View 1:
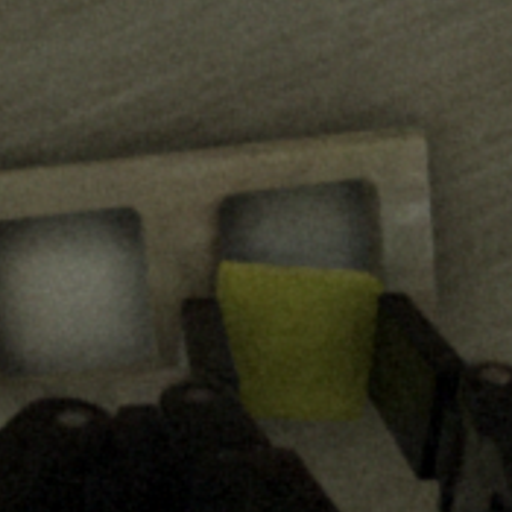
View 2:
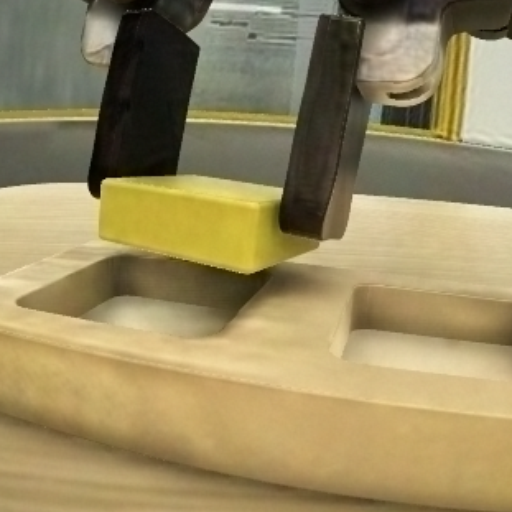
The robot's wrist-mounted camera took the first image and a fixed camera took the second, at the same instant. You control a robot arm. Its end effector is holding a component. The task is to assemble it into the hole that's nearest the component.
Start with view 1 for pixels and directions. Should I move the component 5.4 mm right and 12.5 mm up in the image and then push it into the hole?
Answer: Not yet. Tilt the component's tail end 3° right and 3° up in the image, pivoting on its leading end. Roll it 11° counterclockwise, as seen from its tail end. Then make that move, and slide it straight in.
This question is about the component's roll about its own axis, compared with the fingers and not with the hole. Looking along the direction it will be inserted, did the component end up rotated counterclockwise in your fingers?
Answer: No
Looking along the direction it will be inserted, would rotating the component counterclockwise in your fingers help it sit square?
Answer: Yes
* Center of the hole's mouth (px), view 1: (305, 270)
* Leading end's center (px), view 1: (286, 335)
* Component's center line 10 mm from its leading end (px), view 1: (296, 349)
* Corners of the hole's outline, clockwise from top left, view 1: (215, 194), (378, 175), (387, 339), (230, 363)
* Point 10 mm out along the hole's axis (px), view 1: (319, 278)
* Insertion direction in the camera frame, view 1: [-0.08, -0.06, 0.99]
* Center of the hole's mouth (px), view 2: (151, 286)
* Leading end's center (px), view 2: (212, 244)
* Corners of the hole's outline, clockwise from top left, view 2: (4, 303), (117, 252), (277, 272), (209, 341)
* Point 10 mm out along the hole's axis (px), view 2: (151, 228)
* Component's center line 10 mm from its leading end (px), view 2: (218, 190)
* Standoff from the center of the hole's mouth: 5.5 mm
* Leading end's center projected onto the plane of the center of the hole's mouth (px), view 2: (212, 273)
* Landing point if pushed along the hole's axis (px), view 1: (279, 328)
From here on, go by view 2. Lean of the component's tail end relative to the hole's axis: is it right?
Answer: Yes
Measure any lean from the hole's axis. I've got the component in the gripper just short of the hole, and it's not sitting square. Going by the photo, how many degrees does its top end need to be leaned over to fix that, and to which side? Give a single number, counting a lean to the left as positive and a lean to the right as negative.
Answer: 4°
